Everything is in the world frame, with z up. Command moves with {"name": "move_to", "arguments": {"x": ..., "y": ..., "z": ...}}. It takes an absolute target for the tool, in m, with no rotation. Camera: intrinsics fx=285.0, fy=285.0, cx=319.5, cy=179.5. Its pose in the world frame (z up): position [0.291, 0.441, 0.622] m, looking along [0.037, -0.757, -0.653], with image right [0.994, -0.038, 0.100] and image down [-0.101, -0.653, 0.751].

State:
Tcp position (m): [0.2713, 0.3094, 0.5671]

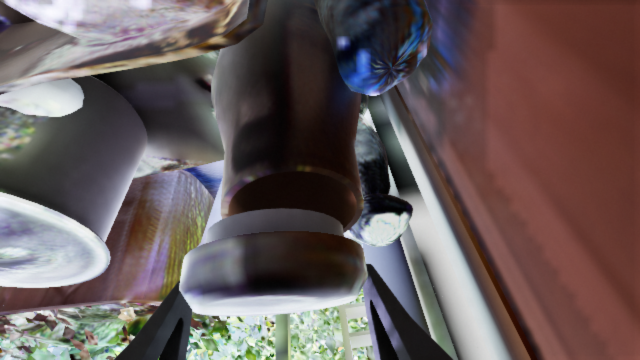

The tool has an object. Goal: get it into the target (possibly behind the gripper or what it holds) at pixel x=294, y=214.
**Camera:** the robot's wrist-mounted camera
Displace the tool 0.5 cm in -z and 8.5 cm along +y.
{"name": "move_to", "arguments": {"x": 0.2713, "y": 0.3944, "z": 0.5621}}
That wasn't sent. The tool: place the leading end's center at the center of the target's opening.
{"name": "move_to", "arguments": {"x": 0.2794, "y": 0.2995, "z": 0.5482}}
